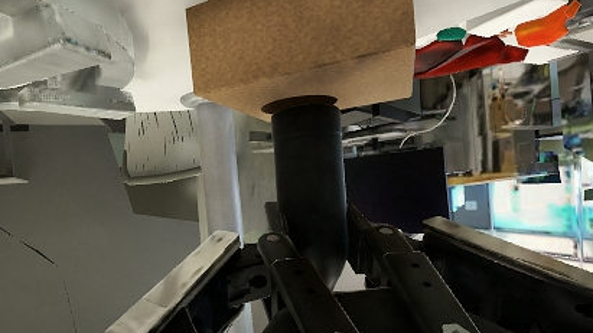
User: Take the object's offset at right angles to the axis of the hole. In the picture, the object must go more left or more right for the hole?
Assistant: More left
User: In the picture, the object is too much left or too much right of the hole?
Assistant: Too much right
